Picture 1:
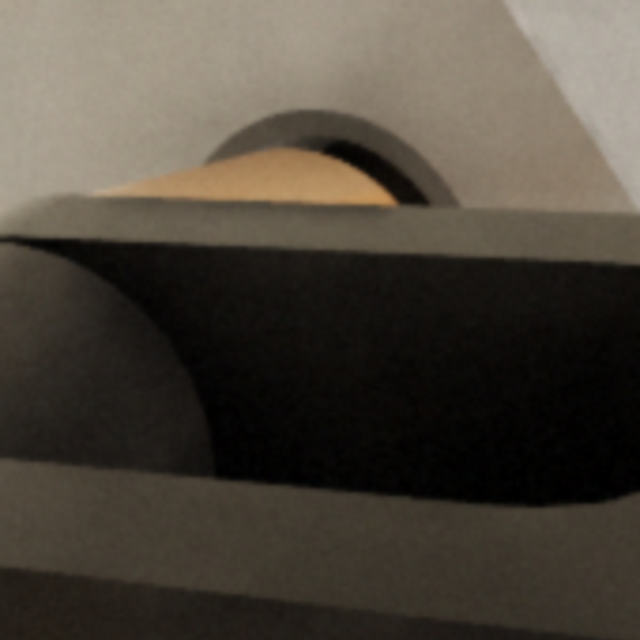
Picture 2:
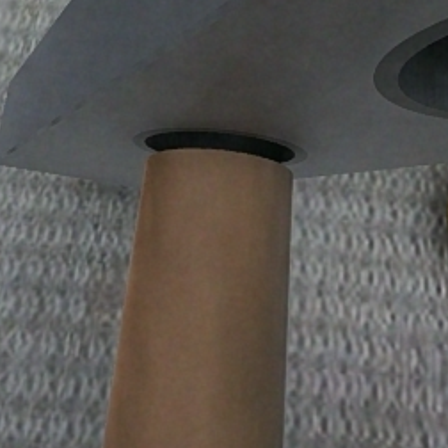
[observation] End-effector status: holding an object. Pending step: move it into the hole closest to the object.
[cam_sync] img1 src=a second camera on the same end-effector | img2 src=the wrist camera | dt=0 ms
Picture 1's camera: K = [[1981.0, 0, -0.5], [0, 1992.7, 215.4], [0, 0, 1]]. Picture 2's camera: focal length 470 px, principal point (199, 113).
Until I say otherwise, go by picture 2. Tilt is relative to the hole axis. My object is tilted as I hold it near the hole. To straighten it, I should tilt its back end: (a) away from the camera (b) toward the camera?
a

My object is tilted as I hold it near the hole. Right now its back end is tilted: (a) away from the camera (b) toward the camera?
b

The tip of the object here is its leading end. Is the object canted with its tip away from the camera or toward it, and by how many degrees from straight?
Tip away from the camera, 4°
